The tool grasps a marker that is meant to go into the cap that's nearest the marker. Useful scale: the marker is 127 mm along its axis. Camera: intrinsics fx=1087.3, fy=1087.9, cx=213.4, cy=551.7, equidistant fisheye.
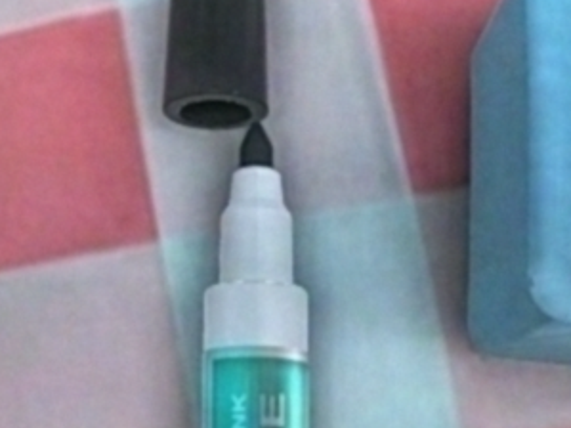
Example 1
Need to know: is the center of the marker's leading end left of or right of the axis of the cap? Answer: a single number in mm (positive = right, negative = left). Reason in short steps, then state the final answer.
Leading end at (256, 122), cap at (215, 112)
Gap along the axis ≈ 1.4 mm
Pushed straight in, it lands at (256, 113)
Its miss has a component of 40.9 px right
Scale that way ≈ 6.7 px/mm
Offset = 40.9 / 6.7 = 6.1 mm
Answer: 6.1
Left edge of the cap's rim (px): (178, 112)
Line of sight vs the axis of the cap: 69 deg
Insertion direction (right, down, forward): [0.02, -1.00, -0.04]
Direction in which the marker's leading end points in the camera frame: [0.01, -1.00, -0.03]
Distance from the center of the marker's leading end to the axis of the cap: 6.1 mm
